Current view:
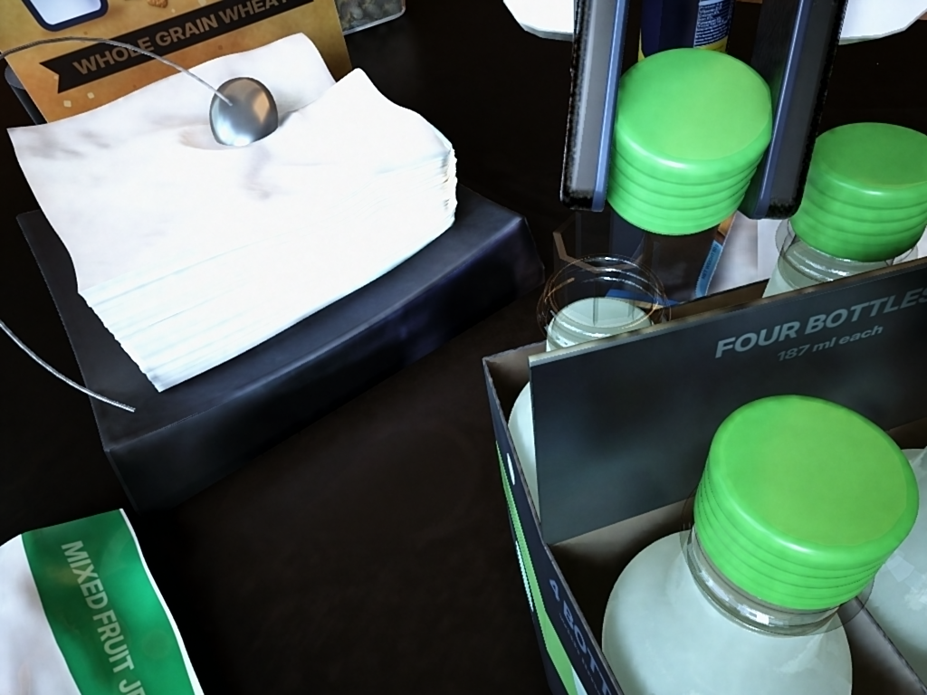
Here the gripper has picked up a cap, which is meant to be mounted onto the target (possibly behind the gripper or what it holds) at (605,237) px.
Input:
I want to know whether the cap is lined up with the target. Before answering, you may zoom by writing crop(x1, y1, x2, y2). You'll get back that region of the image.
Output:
crop(470, 30, 870, 430)
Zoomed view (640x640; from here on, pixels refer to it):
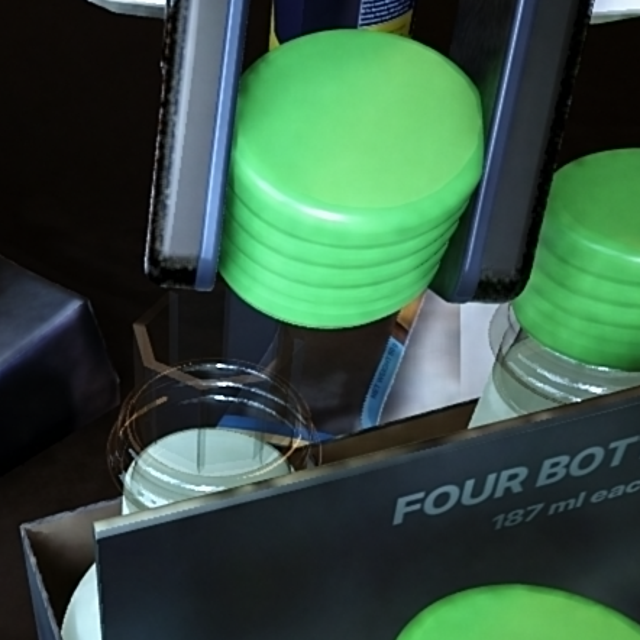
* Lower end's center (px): (320, 236)
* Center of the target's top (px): (217, 332)
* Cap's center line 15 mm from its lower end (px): (351, 136)
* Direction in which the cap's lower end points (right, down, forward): [0.08, 0.42, 0.91]
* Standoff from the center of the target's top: 12.0 mm
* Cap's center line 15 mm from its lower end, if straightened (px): (337, 108)
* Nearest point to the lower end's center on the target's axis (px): (221, 247)
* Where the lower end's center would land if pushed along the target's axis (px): (309, 322)
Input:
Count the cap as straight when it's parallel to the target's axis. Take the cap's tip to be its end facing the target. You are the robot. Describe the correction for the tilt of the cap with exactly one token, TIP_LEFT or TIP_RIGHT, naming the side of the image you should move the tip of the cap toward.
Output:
TIP_RIGHT
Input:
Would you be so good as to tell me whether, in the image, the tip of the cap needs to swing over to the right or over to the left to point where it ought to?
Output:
It needs to swing 6° over to the right.
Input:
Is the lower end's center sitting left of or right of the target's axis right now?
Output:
Right
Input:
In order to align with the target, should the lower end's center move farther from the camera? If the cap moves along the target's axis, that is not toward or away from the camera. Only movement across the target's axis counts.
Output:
No
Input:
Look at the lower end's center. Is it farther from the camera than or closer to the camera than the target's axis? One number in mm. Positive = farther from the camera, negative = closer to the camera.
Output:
2.6
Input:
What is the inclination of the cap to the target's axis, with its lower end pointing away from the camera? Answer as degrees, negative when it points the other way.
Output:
16
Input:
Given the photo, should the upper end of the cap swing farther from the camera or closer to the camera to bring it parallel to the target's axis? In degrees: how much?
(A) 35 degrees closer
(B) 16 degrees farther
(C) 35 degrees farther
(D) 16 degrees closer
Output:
B
